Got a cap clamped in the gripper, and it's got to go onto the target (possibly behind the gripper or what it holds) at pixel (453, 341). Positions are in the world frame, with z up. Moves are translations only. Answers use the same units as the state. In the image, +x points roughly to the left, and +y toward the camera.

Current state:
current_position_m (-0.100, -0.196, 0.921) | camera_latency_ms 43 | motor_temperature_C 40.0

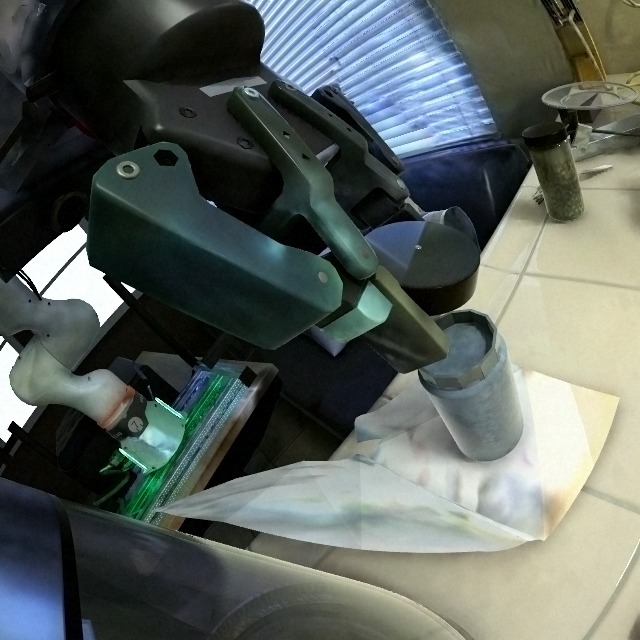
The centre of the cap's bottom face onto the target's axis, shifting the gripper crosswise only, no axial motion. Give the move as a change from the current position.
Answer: (-0.002, 0.003, 0.000)
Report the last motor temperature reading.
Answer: 40.0 C
